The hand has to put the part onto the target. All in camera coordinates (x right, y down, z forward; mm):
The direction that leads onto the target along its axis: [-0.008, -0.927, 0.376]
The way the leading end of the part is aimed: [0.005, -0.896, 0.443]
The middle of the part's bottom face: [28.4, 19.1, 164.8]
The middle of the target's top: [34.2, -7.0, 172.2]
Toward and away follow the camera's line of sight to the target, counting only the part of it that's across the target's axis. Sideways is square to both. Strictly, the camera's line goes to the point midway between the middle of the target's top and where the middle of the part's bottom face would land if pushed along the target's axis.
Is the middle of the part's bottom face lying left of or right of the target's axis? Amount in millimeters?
Left, 6.4 mm

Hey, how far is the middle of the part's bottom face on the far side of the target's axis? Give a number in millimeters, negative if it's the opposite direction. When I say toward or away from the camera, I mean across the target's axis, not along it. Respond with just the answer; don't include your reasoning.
1.7

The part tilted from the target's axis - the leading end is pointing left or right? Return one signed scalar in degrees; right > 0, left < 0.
0

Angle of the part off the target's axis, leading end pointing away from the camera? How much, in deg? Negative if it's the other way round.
4
